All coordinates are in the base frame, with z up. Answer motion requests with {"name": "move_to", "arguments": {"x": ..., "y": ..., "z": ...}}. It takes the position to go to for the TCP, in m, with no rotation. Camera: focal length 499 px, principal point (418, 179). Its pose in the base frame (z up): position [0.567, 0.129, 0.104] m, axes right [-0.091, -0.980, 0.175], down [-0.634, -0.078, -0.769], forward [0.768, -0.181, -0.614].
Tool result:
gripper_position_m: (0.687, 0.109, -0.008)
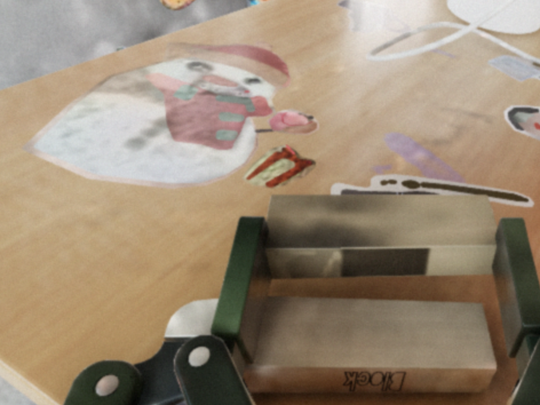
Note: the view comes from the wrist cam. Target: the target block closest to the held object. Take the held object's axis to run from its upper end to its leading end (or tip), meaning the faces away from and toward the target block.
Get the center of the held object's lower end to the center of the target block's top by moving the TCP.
{"name": "move_to", "arguments": {"x": 0.659, "y": 0.112, "z": -0.014}}

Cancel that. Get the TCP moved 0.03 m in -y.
{"name": "move_to", "arguments": {"x": 0.687, "y": 0.079, "z": -0.008}}
